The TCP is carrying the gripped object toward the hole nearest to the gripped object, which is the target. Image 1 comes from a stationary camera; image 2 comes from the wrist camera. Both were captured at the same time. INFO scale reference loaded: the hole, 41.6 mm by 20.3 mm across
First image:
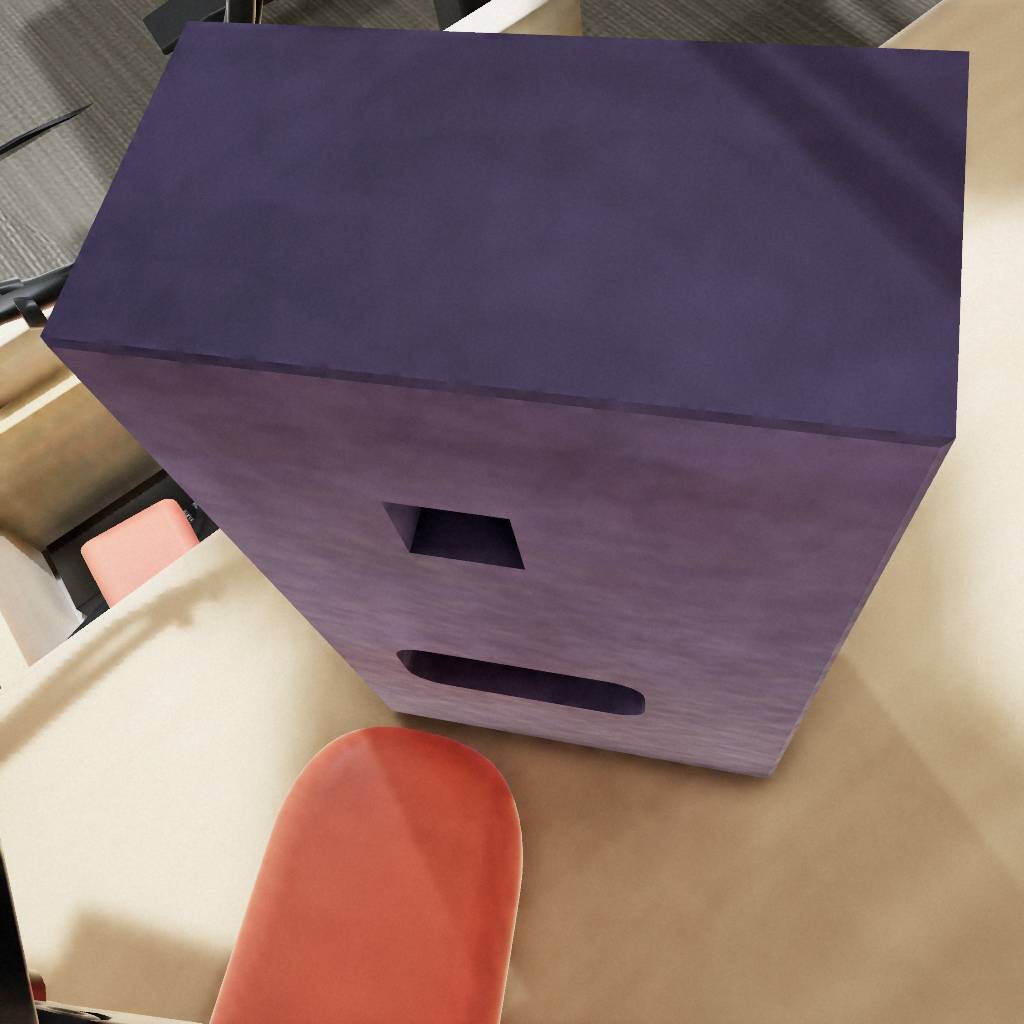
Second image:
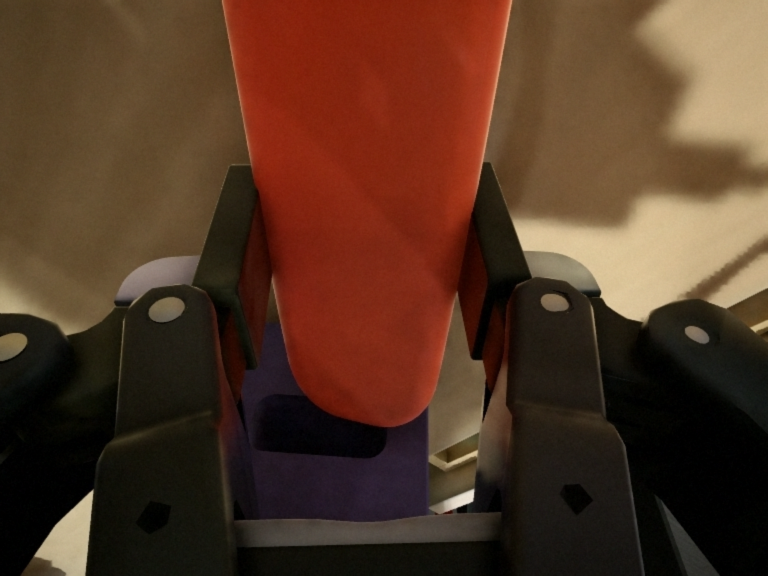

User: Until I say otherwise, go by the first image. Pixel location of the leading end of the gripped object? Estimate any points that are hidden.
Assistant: (425, 738)
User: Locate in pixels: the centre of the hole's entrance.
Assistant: (520, 683)
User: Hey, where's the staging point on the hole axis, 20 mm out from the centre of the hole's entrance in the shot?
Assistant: (495, 804)
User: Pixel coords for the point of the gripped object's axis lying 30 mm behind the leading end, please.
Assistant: (378, 929)
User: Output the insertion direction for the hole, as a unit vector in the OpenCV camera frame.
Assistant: [0.20, -0.90, 0.39]
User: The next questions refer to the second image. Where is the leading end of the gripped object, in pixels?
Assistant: (366, 401)
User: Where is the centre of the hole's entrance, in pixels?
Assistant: (319, 424)
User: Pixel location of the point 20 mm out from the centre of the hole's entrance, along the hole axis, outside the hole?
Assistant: (315, 383)
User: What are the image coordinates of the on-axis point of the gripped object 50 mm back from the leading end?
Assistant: (367, 269)
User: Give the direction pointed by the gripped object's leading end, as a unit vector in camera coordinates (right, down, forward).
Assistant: [-0.03, 0.74, 0.67]
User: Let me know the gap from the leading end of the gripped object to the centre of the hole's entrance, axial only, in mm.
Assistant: 11.6 mm
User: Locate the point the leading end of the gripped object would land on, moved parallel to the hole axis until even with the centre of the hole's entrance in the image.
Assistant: (365, 423)
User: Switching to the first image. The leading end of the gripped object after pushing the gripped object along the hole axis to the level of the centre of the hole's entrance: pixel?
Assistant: (441, 671)
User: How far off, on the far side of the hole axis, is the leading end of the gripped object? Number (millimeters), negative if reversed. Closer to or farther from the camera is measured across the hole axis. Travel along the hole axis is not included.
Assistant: 4.4
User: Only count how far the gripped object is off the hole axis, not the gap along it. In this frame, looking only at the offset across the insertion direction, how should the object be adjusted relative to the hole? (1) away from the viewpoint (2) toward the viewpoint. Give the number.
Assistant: 2
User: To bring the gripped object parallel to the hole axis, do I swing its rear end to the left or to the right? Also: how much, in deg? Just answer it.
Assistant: 0 degrees
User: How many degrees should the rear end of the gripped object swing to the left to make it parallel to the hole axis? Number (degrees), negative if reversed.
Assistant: 0
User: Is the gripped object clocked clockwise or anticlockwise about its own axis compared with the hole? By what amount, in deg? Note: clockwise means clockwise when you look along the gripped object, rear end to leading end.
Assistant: clockwise, 11 degrees
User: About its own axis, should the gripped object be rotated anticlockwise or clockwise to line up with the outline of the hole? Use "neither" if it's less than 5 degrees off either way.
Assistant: anticlockwise
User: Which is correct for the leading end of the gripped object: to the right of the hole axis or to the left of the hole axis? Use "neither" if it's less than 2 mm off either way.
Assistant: left
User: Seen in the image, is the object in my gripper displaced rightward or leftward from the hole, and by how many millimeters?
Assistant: Leftward, 13.5 mm
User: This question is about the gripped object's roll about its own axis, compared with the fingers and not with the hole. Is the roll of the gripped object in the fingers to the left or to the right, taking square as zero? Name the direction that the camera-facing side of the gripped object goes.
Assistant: right
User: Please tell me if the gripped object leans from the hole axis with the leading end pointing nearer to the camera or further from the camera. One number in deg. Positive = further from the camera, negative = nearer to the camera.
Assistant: 0
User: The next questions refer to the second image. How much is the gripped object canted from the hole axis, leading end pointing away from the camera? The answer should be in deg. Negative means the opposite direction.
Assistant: 0
